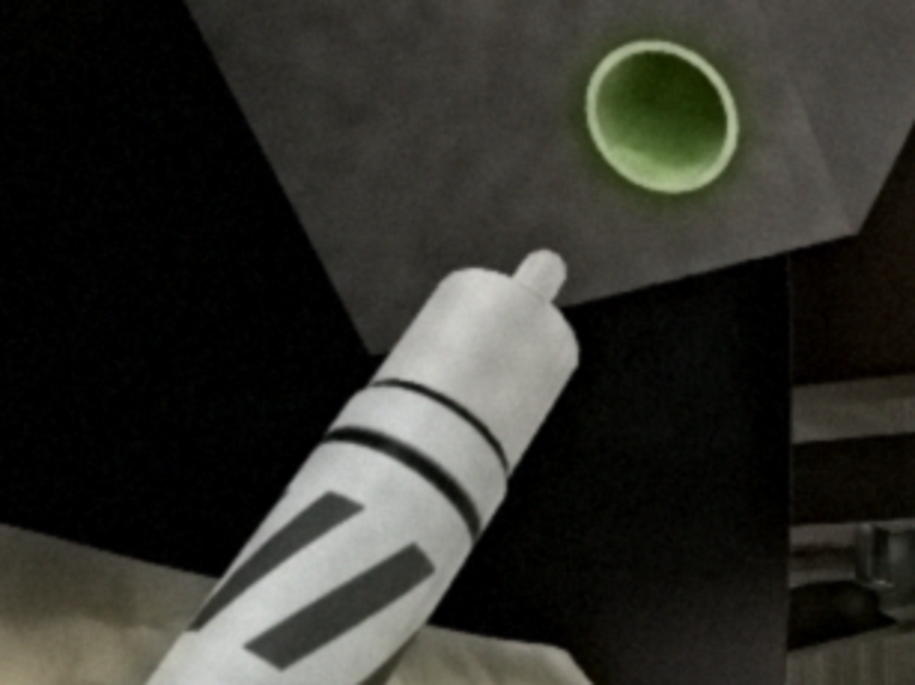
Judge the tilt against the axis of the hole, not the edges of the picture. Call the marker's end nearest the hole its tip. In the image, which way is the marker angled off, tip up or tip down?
Tip up
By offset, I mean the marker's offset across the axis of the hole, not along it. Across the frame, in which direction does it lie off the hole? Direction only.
right
